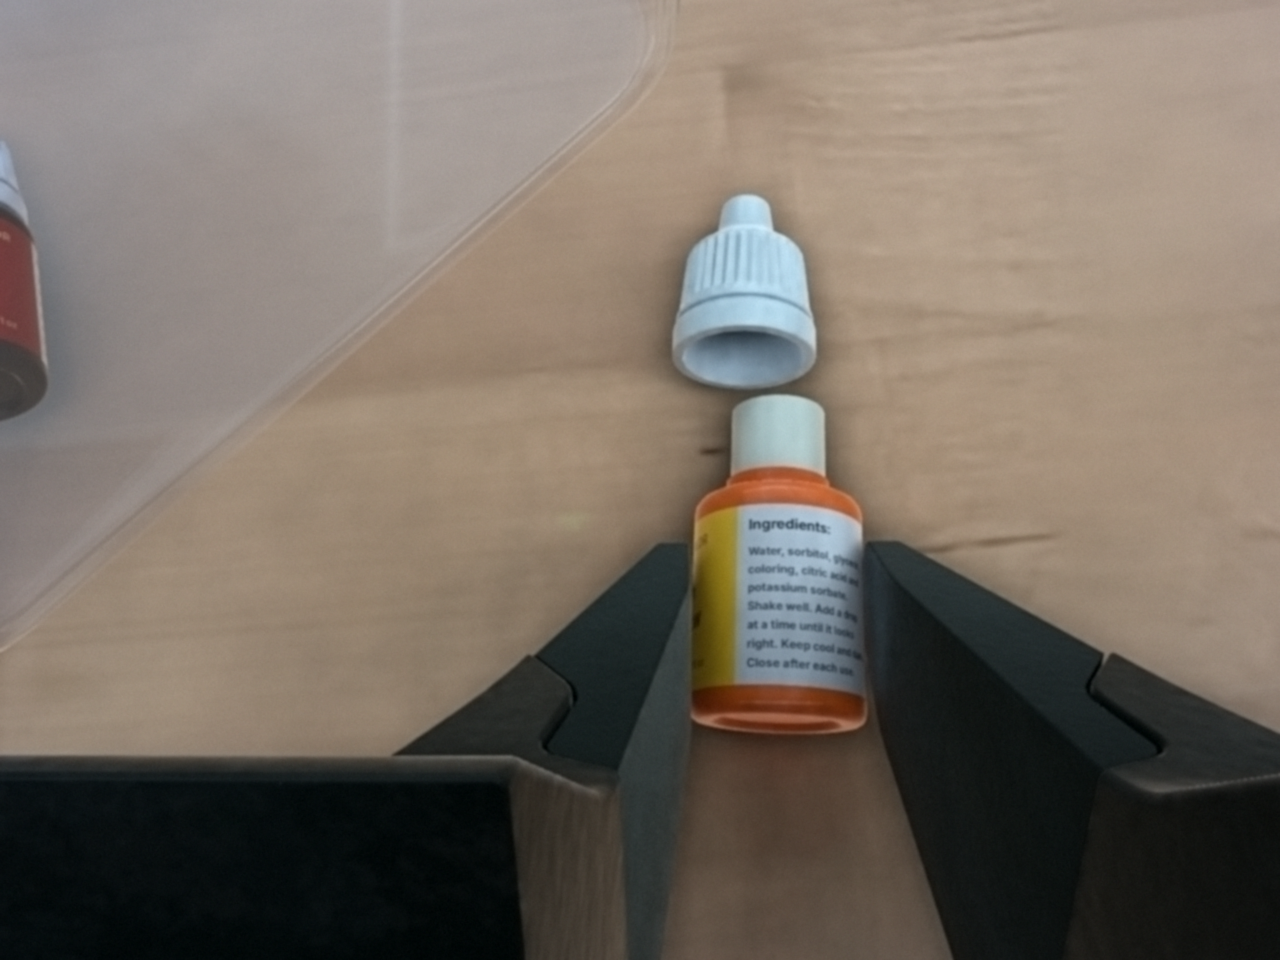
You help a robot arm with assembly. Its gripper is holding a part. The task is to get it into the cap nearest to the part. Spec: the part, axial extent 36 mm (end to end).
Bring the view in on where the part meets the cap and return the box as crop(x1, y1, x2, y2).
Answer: crop(540, 200, 1030, 690)
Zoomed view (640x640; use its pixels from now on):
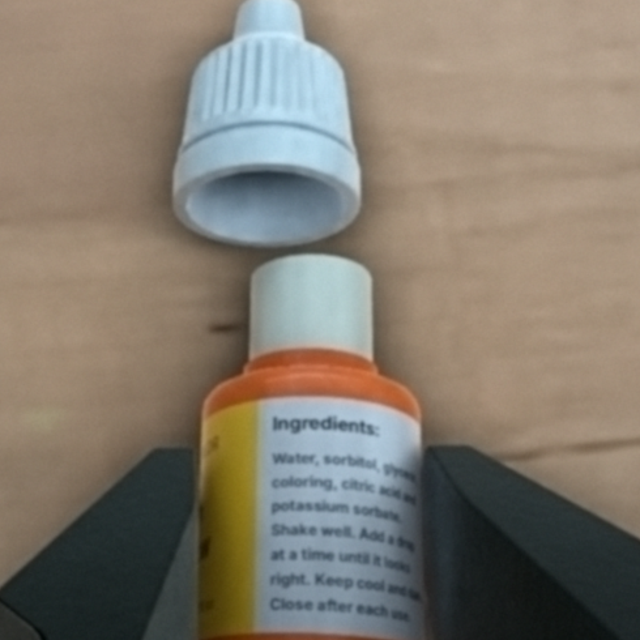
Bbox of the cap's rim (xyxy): [187, 170, 345, 241]
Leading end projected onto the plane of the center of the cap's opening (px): [311, 215]
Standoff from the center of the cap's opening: 6 mm
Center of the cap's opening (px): [265, 208]
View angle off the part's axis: 66°
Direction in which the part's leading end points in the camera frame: [0.05, -0.94, 0.35]

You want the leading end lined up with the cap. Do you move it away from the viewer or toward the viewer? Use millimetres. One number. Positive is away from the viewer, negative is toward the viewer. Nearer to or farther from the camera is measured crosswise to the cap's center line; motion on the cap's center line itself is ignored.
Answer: -2

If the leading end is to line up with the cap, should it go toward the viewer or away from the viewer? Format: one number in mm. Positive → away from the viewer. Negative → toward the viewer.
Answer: -2
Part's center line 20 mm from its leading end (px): [309, 493]
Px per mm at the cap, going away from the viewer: 4.9
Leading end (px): [310, 280]
